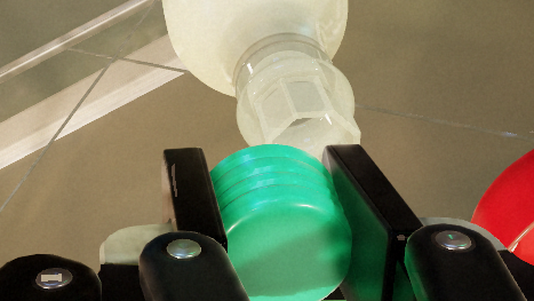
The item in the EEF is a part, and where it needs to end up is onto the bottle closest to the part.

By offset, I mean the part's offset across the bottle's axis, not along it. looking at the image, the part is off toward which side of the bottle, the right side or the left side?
the left side
